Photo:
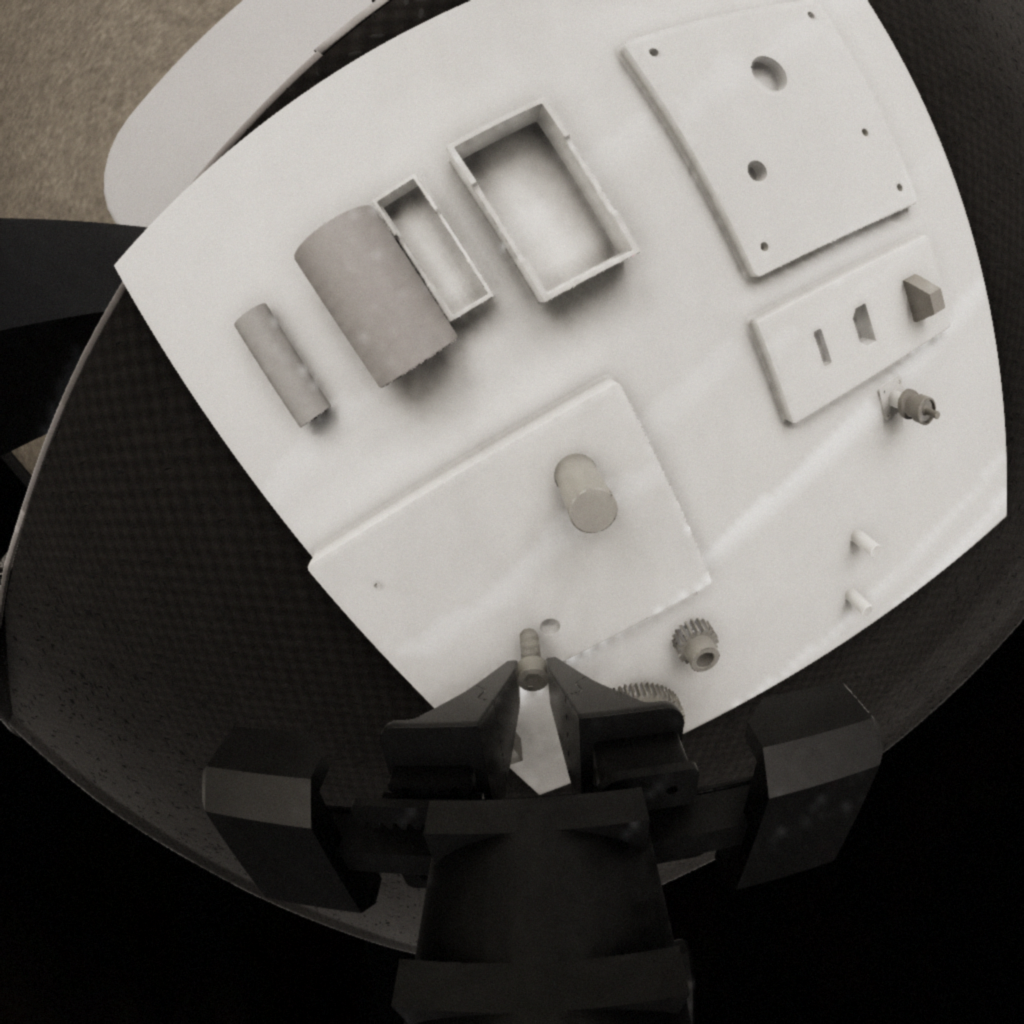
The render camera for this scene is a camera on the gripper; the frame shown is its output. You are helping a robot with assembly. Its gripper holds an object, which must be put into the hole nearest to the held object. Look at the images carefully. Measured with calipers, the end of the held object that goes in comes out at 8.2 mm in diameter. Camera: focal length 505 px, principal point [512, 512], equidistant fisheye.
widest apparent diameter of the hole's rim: 20 px
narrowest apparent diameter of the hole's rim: 16 px
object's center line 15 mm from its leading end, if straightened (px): [531, 657]
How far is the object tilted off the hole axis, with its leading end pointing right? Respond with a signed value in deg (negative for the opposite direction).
1
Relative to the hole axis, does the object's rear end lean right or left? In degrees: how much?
1 deg left
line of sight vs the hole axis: 38 deg
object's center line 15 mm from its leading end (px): [531, 658]
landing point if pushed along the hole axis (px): [527, 625]
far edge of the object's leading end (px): [530, 642]
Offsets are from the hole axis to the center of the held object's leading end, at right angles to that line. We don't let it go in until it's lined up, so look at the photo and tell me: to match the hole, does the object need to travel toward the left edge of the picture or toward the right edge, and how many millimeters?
Toward the right edge, 9.9 mm
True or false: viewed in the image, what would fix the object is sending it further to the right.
True
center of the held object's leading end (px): [528, 635]
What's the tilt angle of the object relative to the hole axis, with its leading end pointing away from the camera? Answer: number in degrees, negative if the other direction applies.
-1
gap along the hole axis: 7.2 mm
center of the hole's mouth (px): [550, 627]
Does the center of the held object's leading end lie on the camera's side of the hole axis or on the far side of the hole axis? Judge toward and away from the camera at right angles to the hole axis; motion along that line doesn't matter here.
camera's side
